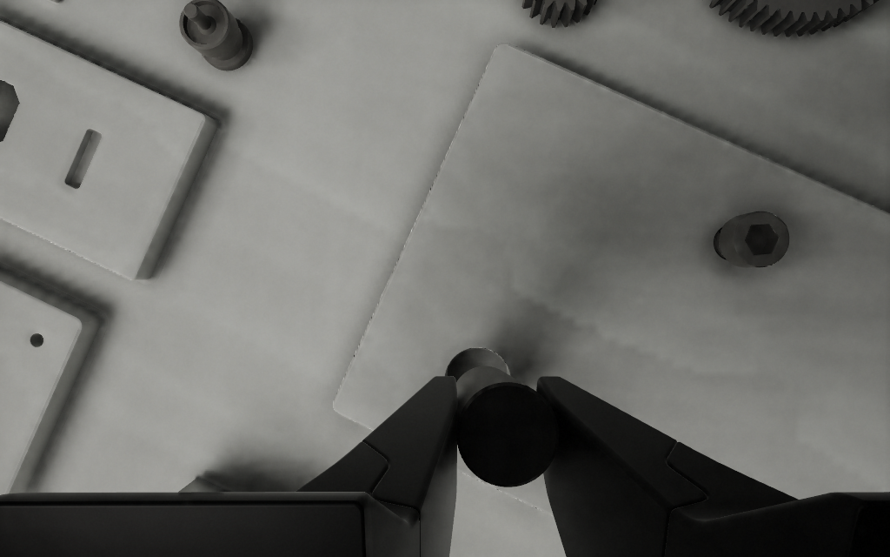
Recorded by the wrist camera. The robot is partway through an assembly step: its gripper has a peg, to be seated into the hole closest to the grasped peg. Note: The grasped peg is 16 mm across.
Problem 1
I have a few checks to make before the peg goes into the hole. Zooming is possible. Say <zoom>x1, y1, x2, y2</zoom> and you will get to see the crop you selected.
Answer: <zoom>370, 300, 610, 540</zoom>
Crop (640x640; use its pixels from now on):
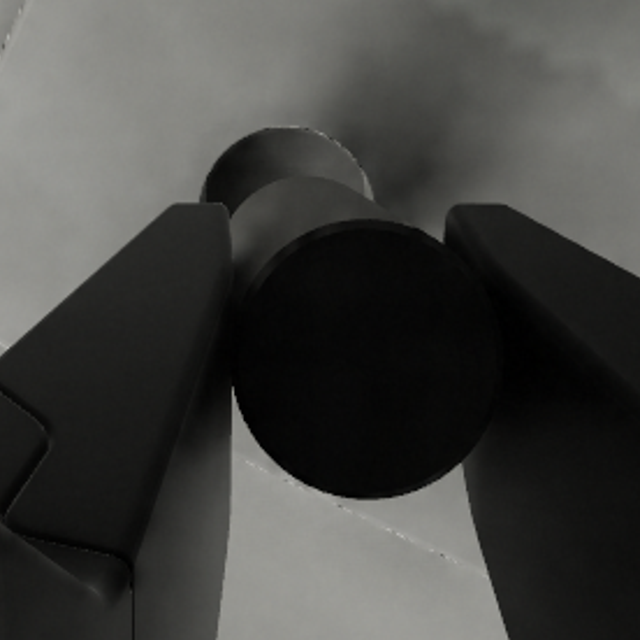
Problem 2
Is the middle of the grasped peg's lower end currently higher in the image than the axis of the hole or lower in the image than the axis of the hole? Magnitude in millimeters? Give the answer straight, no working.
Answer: 3 mm lower
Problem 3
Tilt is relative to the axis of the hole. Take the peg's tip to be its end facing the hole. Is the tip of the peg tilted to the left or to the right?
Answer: The tip is tilted to the left.
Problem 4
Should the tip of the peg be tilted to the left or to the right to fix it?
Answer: The tip should be tilted to the right.
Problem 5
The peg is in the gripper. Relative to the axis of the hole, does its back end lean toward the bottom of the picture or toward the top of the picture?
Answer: Up
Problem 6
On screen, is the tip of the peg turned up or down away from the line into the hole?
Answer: down
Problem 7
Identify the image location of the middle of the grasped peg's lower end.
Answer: (306, 265)
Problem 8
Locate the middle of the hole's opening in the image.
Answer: (286, 214)
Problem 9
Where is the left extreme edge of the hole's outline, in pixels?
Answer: (199, 213)
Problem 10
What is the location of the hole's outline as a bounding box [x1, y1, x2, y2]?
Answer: [200, 127, 373, 301]
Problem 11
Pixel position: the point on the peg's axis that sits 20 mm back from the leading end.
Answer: (325, 294)
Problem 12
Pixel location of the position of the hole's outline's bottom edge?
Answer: (286, 302)
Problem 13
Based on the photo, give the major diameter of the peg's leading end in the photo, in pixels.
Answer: 181
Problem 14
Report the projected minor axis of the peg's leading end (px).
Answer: 176
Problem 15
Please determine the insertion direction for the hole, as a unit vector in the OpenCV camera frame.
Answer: [0.04, -0.01, 1.00]
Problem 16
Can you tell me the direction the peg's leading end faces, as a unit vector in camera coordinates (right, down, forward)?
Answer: [0.00, 0.10, 1.00]
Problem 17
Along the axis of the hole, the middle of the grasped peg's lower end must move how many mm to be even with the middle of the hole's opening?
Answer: Hard to tell when looking along the axis: roughly 3 to 19 mm. A look from the side would settle it.
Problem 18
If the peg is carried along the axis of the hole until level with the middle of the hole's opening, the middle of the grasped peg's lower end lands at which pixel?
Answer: (303, 242)
